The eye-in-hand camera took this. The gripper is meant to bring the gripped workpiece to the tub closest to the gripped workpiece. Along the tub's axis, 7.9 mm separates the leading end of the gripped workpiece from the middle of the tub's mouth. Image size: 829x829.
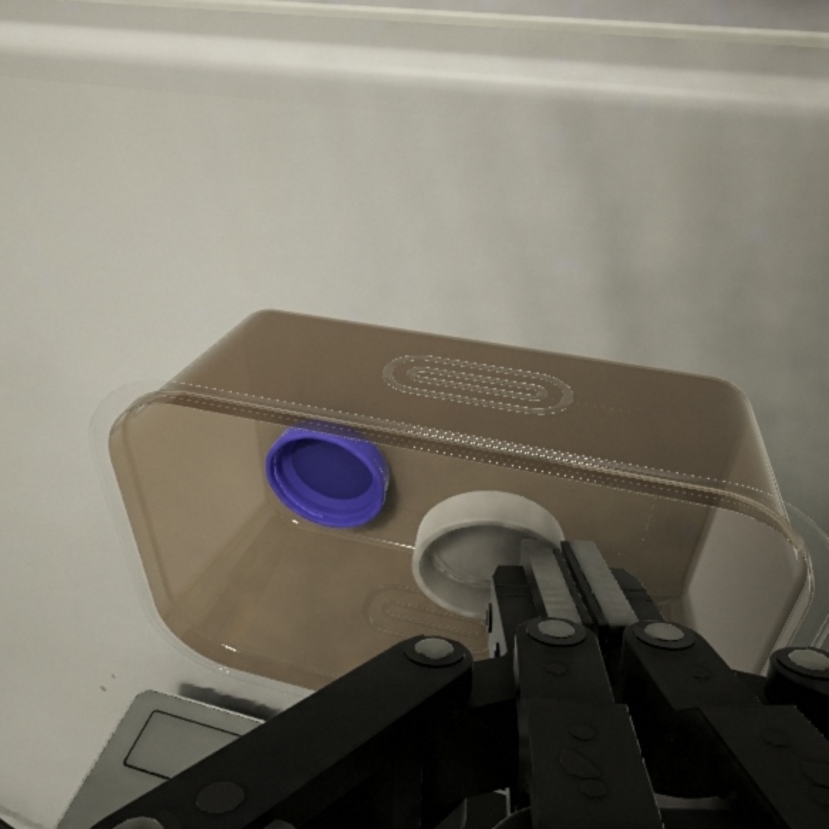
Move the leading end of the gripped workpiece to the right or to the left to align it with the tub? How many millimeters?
10.7 mm left
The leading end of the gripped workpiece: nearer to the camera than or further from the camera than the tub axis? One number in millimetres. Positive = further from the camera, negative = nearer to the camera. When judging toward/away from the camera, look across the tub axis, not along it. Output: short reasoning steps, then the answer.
Leading end at x=489, y=541, tub at x=419, y=609
Gap along the axis ≈ 7.9 mm
Pushed straight in, it lands at x=497, y=515
Its miss has a component of 112.5 px nearer to the camera
Scale that way ≈ 2.81 px/mm
Offset = 112.5 / 2.81 = 40.0 mm
So: -40.0
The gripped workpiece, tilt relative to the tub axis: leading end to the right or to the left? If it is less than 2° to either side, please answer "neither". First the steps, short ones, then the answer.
Leading end at x=489, y=541
10 mm back along its center line: x=488, y=578
If it were straight, that would be at x=480, y=576
The difference has a component of 8.5 px to the right
At about 5.08 px/mm, that's 8.5 / 5.08 = 1.7 mm
Its back end leans asin(1.7 / 10) = 10° that way, so its leading end points to the left
So: Left
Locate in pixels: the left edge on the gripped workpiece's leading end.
x=418, y=527
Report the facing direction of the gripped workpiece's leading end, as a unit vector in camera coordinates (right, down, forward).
[0.14, -0.67, 0.73]
